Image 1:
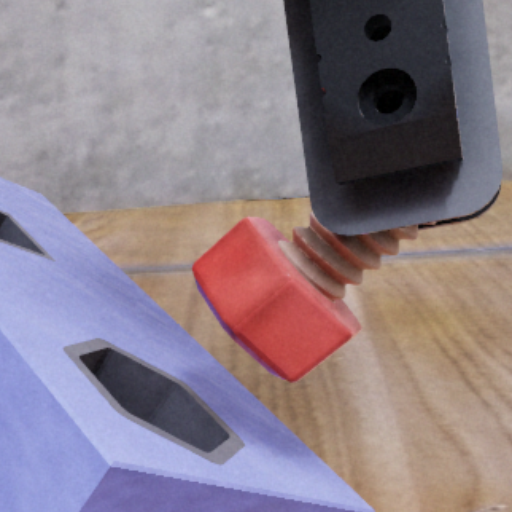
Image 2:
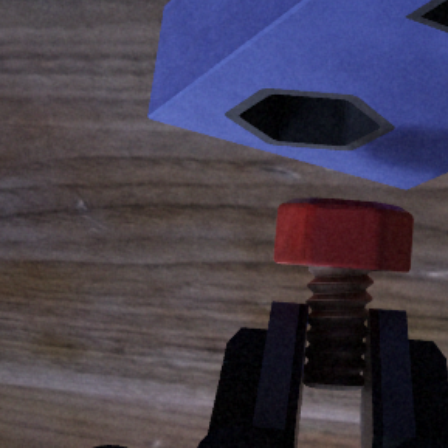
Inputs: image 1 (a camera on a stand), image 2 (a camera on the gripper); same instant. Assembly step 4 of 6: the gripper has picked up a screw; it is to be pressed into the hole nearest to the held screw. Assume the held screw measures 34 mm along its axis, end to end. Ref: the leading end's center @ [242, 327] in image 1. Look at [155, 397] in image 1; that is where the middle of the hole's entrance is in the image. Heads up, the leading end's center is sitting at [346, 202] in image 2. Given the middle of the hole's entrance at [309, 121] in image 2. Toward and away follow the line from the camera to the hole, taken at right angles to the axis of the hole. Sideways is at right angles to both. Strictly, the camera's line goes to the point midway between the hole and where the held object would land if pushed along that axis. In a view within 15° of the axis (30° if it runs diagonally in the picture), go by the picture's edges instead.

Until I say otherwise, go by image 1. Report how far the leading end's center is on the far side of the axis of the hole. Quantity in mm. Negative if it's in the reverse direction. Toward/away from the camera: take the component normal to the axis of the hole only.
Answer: 7
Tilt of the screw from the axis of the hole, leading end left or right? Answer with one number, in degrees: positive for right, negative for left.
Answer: -14.4
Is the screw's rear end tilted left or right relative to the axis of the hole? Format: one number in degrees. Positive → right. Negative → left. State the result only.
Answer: 14.4
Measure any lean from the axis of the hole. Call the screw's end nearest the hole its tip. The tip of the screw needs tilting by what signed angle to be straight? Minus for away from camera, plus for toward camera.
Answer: +2.0°
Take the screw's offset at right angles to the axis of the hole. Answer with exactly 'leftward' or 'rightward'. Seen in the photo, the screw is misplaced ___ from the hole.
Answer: rightward
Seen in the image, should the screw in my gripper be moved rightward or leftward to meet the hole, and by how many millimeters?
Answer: Leftward, 5 mm
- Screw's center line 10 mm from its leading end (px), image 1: [295, 282]
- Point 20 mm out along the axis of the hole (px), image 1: [233, 283]
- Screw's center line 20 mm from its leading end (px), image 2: [338, 311]
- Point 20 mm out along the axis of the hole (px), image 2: [300, 223]
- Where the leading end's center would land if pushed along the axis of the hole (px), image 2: [352, 131]
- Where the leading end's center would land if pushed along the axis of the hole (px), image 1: [189, 402]
